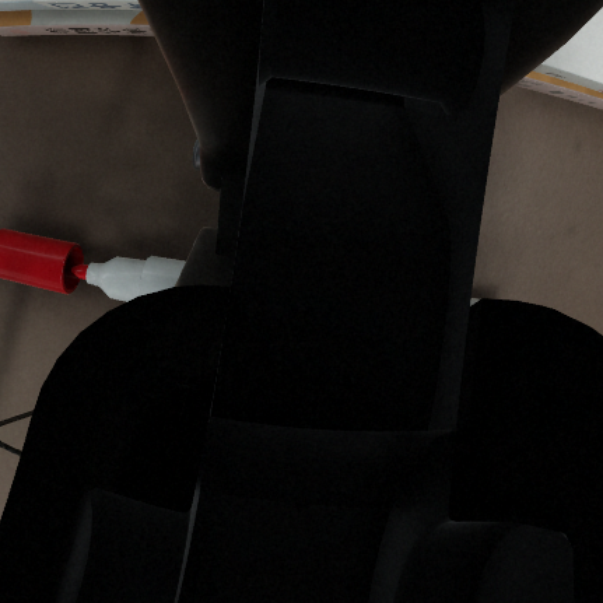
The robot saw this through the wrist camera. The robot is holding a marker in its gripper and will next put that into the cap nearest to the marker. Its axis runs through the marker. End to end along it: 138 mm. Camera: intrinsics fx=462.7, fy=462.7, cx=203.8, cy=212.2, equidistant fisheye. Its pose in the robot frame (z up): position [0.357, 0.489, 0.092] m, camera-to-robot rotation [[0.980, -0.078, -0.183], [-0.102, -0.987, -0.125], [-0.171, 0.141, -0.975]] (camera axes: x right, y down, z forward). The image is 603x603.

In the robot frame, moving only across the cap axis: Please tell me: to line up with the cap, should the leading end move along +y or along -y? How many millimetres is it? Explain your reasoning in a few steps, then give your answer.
Move down in the image ≈ -0.2 mm, along [-0.22, -0.92, 0.34]
Move farther from the camera ≈ 3.6 mm, along [-0.08, -0.33, -0.94]
y: -0.2 × -0.92 + 3.6 × -0.33 = -1.0 mm
Answer: 1.0 mm -y
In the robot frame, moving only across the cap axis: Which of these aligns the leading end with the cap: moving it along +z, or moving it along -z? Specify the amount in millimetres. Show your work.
Move down in the image ≈ -0.2 mm, along [-0.22, -0.92, 0.34]
Move farther from the camera ≈ 3.6 mm, along [-0.08, -0.33, -0.94]
z: -0.2 × 0.34 + 3.6 × -0.94 = -3.5 mm
Answer: 3.5 mm -z
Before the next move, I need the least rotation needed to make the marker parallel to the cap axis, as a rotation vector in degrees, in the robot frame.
[0, -1, -1]
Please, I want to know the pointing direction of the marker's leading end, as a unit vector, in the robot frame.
[-0.98, 0.21, 0.01]
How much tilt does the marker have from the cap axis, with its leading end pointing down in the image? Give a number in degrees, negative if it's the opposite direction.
1
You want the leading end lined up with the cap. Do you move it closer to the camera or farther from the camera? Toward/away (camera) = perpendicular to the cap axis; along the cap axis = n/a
farther
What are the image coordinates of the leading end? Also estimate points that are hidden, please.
(72, 269)
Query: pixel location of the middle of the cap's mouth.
(73, 269)
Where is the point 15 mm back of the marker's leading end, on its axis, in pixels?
(117, 278)
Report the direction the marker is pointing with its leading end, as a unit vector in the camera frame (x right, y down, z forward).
[-0.98, -0.13, 0.14]
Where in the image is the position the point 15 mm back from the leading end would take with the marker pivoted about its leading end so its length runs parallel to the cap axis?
(117, 278)
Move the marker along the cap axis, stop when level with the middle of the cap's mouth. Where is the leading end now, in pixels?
(68, 268)
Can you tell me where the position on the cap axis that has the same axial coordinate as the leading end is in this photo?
(77, 269)
